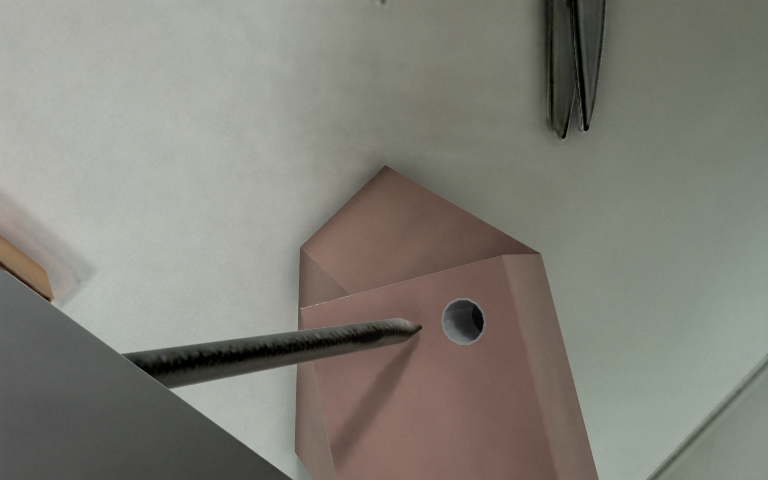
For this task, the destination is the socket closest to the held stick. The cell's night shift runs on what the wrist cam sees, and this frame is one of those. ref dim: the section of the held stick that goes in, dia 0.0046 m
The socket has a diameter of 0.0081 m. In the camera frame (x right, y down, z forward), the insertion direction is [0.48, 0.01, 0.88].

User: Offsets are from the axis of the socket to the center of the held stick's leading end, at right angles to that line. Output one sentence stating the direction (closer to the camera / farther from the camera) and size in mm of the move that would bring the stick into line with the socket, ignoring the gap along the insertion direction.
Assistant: Move it 8.0 mm closer to the camera.

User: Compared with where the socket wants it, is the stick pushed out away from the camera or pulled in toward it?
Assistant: Pushed out

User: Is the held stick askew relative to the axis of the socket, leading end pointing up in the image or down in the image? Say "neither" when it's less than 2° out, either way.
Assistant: neither

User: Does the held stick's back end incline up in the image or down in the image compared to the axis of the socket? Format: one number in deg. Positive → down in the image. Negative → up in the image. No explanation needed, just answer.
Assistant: -1.3
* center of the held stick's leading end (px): [419, 327]
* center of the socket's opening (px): [463, 321]
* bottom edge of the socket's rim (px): [468, 342]
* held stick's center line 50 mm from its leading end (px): [248, 355]
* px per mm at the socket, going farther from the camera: 5.0
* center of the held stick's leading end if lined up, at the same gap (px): [459, 322]
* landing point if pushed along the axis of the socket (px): [424, 326]
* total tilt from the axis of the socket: 1.3°
